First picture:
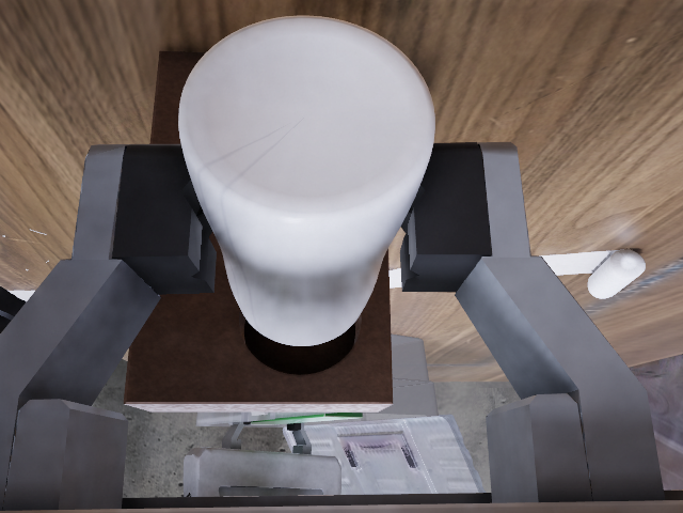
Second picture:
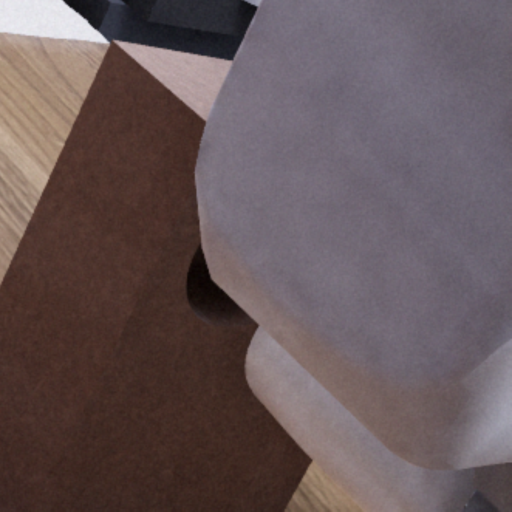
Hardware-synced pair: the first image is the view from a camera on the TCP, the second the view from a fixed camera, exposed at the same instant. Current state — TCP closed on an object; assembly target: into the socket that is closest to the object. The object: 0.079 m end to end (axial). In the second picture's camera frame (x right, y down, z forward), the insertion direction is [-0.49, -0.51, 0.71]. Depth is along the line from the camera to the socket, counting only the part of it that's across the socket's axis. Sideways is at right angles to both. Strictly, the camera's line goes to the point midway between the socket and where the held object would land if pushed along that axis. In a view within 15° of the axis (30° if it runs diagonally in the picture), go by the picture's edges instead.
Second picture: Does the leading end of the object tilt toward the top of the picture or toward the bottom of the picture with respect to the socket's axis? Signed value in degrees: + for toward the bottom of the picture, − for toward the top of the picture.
-1
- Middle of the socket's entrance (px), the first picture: (300, 317)
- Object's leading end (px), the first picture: (302, 288)
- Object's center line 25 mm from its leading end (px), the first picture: (303, 255)
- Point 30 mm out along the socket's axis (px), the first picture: (301, 289)
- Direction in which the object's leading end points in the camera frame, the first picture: [-0.07, 0.32, 0.95]
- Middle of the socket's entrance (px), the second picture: (262, 256)
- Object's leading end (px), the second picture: (317, 332)
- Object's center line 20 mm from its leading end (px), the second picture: (395, 409)
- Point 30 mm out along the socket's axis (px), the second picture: (375, 361)
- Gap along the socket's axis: 17.7 mm
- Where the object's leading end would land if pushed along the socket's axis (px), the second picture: (253, 272)
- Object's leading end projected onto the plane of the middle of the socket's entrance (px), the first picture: (301, 305)
